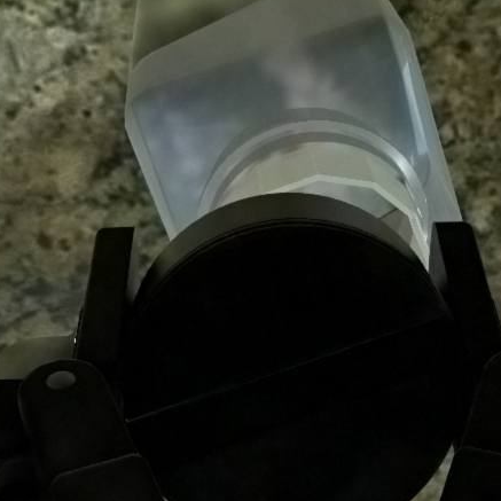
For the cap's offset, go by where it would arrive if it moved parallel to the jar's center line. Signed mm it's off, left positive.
9.6 mm
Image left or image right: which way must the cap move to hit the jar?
Image right
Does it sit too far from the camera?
No.
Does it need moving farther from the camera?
Yes.
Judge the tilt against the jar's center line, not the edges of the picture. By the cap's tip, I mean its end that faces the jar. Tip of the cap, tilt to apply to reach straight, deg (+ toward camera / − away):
10°
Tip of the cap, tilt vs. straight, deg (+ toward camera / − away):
-10°
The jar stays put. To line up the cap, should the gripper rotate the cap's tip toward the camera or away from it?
Rotate the tip 10° toward the camera.
